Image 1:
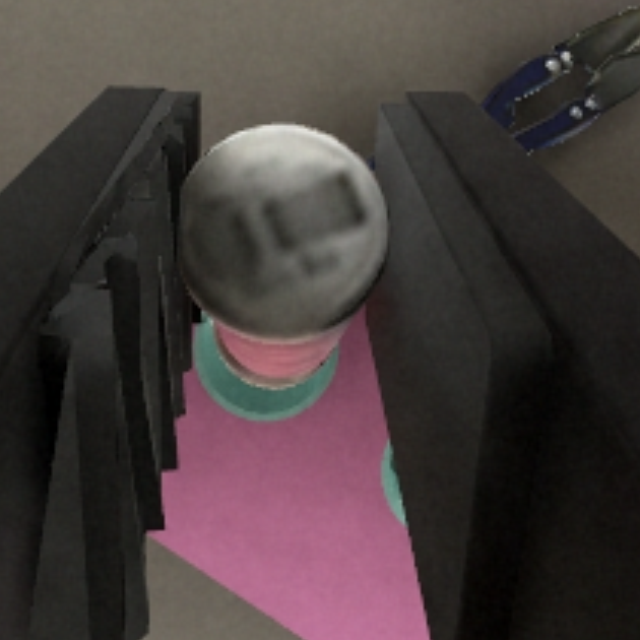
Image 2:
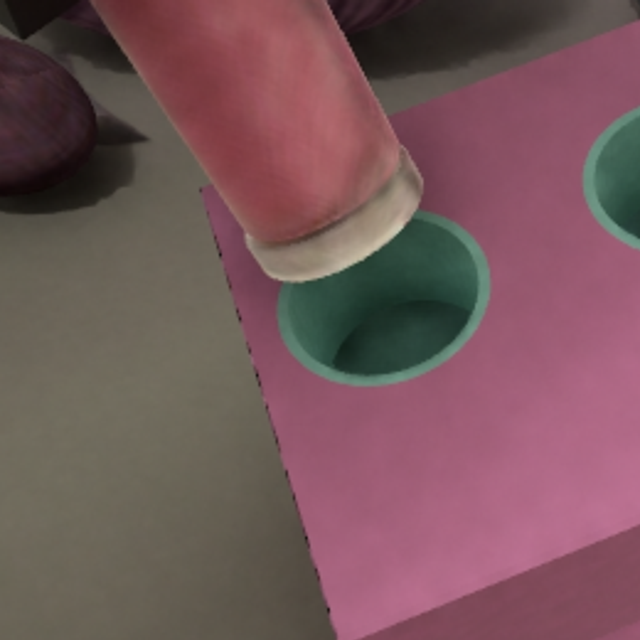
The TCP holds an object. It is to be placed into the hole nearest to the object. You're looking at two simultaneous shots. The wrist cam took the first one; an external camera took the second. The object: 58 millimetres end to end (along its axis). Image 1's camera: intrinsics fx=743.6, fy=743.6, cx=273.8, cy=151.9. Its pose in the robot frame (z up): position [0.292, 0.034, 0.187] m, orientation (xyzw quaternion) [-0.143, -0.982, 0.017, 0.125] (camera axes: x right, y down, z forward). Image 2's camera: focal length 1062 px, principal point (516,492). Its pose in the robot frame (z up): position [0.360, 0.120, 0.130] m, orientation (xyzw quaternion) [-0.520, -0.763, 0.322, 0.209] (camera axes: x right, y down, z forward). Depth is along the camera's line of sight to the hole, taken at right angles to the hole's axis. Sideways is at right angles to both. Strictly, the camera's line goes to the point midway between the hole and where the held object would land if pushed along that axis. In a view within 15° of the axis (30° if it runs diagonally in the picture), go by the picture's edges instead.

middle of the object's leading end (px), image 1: (276,322)
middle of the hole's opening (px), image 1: (265,347)
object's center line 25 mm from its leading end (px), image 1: (278,292)
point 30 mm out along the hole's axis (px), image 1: (249,406)
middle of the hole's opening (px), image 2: (382,293)
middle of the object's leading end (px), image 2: (343,225)
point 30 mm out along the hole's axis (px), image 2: (297,80)
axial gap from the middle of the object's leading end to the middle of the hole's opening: 6 mm
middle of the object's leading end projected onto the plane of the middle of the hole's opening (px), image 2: (358,260)
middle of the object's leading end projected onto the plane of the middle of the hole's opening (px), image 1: (278,314)
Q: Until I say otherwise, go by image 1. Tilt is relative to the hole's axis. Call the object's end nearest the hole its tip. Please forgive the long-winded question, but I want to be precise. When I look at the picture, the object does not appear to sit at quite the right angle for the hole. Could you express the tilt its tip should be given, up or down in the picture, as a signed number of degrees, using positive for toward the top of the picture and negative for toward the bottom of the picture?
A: +22°
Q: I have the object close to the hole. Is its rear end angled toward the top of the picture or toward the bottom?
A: Top
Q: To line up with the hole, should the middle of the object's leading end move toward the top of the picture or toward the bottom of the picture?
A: down
